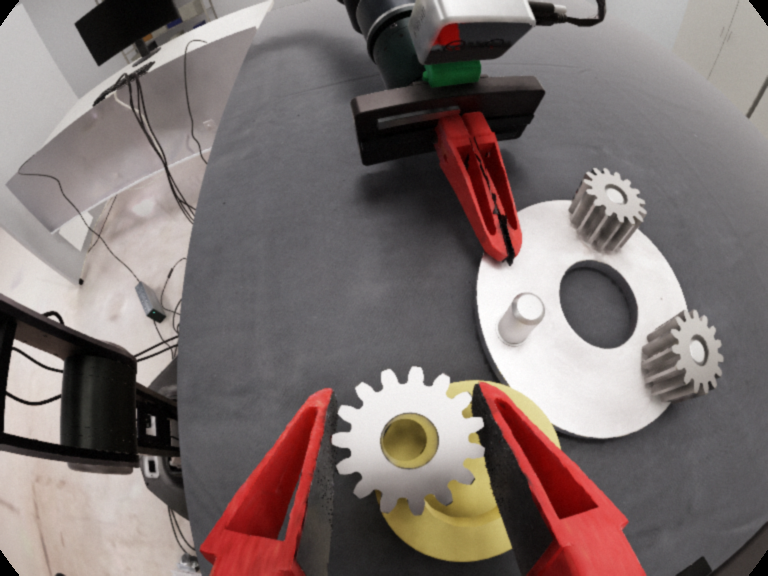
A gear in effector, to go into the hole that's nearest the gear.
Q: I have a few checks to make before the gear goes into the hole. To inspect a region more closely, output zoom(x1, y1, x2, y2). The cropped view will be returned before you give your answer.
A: zoom(200, 206, 570, 576)
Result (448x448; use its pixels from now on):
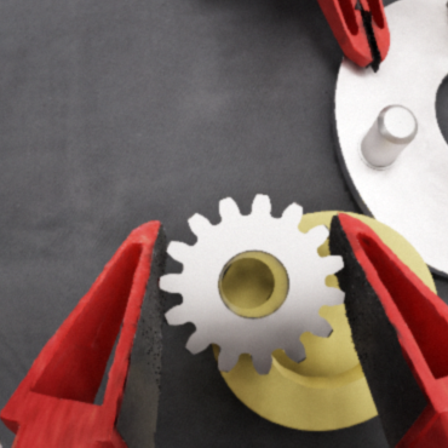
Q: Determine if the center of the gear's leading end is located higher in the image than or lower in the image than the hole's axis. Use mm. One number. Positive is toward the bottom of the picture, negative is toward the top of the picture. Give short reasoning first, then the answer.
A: Leading end at [248, 283], hole at [330, 324]
Gap along the axis ≈ 10.9 mm
Pushed straight in, it lands at [249, 283]
Its miss has a component of 45.8 px toward the top of the picture
Scale that way ≈ 3.11 px/mm
Offset = 45.8 / 3.11 = 14.7 mm
So: -14.7
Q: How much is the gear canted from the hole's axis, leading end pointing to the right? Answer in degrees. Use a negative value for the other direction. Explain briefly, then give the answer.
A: Leading end at [248, 283]
20 mm back along its center line: [252, 284]
If it were straight, that would be at [245, 283]
The difference has a component of 7.0 px to the right
At about 4.3 px/mm, that's 7.0 / 4.3 = 1.6 mm
Its tail end leans asin(1.6 / 20) = 5° that way, so its leading end points to the left
So: -5
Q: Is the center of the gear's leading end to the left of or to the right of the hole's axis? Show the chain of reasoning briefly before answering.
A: Leading end at [248, 283], hole at [330, 324]
Gap along the axis ≈ 10.9 mm
Pushed straight in, it lands at [249, 283]
Its miss has a component of 80.8 px to the left
Scale that way ≈ 3.25 px/mm
Offset = 80.8 / 3.25 = 24.9 mm
So: left
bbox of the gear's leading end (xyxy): [174, 211, 320, 353]
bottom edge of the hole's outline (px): [331, 388]
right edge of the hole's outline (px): [396, 316]
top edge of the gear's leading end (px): [247, 211]
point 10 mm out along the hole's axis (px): [336, 327]
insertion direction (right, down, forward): [0.10, 0.45, 0.89]
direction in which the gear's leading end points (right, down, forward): [0.01, 0.45, 0.89]
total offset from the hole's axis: 28.9 mm
